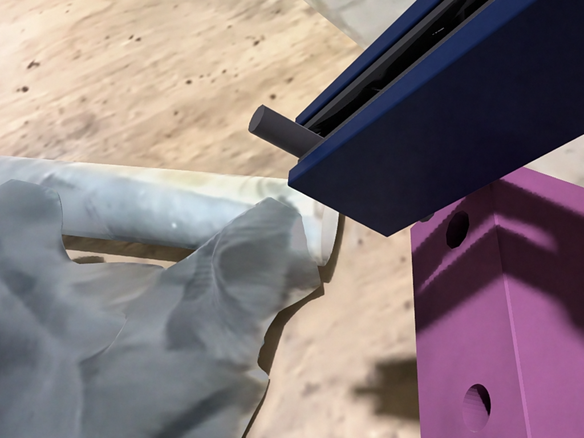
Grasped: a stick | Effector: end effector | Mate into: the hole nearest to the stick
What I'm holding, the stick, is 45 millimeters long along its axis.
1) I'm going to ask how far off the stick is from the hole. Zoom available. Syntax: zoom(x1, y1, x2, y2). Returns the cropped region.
zoom(410, 180, 520, 290)
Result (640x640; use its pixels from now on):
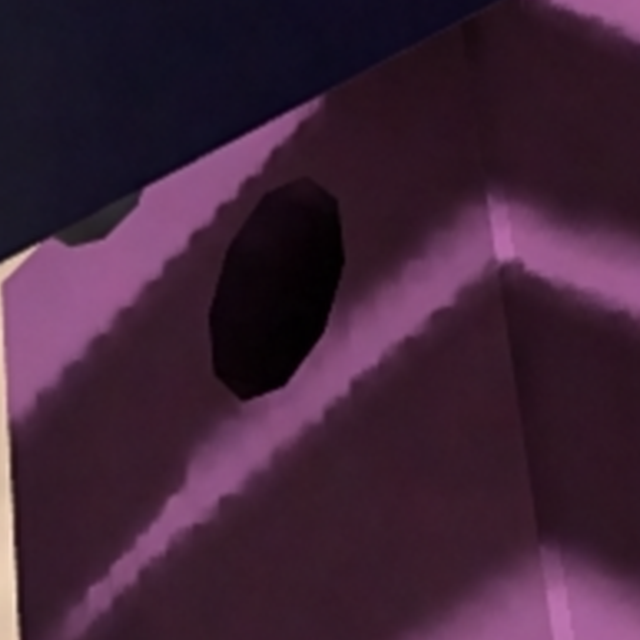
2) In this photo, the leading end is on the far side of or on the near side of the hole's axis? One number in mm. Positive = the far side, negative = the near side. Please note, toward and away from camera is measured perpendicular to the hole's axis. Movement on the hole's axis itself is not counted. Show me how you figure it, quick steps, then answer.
Leading end at x=100, y=175, hole at x=274, y=288
Gap along the axis ≈ 10.5 mm
Pushed straight in, it lands at x=335, y=248
Its miss has a component of 45.7 px to the near side
Scale that way ≈ 13.2 px/mm
Offset = 45.7 / 13.2 = 3.5 mm
Final answer: -3.5
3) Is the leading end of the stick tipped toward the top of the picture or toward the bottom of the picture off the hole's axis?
down
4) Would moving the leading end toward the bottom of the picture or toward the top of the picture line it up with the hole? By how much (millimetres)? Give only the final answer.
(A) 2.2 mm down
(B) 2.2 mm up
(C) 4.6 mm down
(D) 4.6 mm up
A
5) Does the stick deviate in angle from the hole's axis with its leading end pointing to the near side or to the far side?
far side
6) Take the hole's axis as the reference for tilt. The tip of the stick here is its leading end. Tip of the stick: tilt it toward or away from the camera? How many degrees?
Toward, 10°
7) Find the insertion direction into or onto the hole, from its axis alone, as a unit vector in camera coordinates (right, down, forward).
[0.93, 0.26, 0.26]
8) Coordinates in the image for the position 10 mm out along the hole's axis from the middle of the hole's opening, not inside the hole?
x=56, y=222
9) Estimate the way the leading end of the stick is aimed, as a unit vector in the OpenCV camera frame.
[0.82, 0.38, 0.42]
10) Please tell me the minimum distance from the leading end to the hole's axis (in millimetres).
4.1 mm
